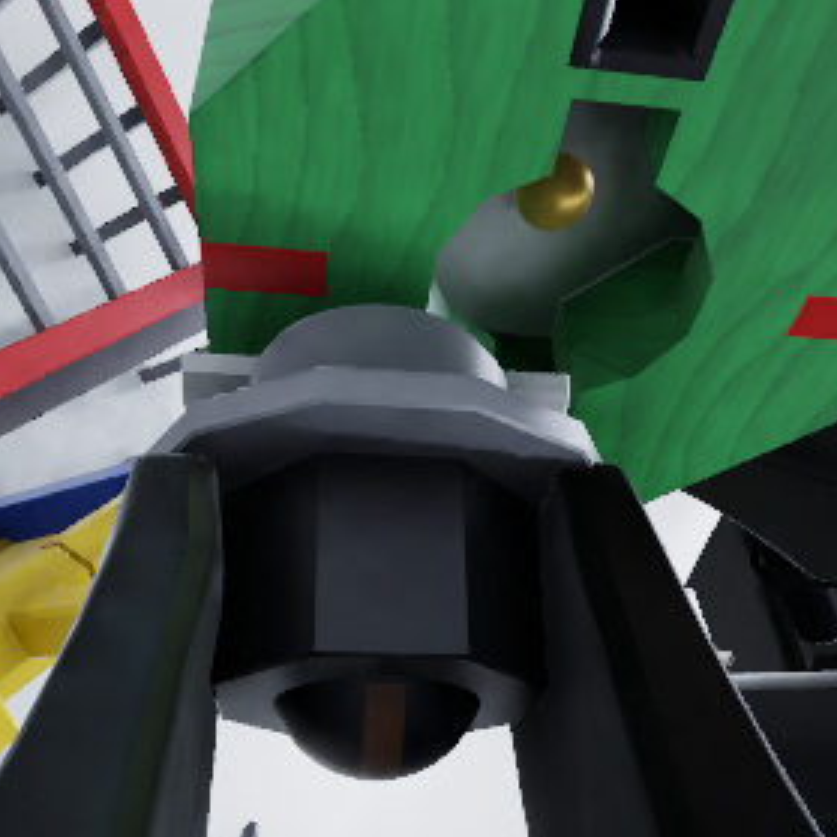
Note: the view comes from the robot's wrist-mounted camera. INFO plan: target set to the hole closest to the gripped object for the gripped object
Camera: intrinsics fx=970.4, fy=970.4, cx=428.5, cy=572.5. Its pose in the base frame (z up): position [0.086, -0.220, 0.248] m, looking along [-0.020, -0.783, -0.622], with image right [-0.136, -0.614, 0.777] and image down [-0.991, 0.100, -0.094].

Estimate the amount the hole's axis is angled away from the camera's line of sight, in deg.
42 degrees
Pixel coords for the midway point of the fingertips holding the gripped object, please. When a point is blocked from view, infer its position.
[374, 533]
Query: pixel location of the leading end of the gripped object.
[377, 374]
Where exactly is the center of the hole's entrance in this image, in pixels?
[569, 294]
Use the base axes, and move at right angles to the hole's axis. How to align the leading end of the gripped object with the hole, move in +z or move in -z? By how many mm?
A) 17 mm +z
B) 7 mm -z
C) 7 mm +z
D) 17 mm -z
A
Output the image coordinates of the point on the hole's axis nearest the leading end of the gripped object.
[573, 322]
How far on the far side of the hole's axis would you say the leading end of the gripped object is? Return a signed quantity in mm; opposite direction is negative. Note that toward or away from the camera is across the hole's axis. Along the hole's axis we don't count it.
5
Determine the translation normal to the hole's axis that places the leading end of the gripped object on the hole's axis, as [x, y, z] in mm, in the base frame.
[1.2, -7.4, 17.2]
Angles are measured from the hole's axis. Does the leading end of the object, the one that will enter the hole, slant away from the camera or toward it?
toward
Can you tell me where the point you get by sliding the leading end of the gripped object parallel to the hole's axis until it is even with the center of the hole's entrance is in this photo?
[377, 346]
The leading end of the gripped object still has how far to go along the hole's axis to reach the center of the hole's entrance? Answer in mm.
4 mm
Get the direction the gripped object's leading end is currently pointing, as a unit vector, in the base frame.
[0.91, -0.38, -0.17]
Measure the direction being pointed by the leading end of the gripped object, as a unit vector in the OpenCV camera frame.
[-0.02, -0.92, 0.39]
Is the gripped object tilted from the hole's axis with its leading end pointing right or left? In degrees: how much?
right, 1 degree
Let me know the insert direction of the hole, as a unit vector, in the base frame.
[0.82, -0.50, -0.28]
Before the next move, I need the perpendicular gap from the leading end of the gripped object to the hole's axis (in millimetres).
19 mm
